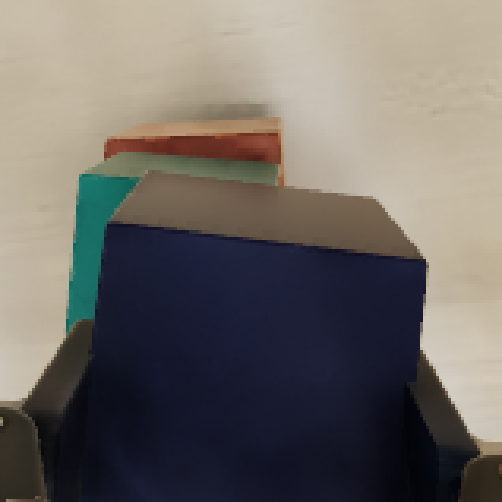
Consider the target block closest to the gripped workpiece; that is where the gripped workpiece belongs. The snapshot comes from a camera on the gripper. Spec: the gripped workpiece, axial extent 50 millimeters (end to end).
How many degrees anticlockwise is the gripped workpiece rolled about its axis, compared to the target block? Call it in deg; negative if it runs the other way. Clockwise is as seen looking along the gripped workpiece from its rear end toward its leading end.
-2.7
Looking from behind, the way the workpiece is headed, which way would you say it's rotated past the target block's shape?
Clockwise.
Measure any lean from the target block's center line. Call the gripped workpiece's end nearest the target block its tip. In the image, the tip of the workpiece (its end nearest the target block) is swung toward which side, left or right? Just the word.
left
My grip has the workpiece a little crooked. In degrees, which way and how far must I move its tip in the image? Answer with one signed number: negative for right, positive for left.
-3.4°
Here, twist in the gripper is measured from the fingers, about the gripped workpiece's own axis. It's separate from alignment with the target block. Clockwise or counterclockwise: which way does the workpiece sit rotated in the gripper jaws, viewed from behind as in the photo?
Clockwise
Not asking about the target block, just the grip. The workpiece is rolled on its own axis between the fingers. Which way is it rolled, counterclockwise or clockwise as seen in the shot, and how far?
Clockwise, 2.3°
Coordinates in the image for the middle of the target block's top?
(172, 282)
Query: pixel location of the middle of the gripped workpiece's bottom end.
(248, 298)
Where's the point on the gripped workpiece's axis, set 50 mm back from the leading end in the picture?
(249, 403)
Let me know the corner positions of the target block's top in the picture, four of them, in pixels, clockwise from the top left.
(76, 172), (283, 189), (269, 396), (60, 375)
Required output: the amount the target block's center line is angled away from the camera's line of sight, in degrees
17.5°
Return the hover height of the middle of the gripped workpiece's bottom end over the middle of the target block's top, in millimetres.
4.0 mm
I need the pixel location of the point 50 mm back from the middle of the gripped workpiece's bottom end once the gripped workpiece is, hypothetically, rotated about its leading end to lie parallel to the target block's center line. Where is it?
(230, 397)
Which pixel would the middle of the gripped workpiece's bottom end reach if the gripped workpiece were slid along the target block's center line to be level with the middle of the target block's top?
(249, 293)
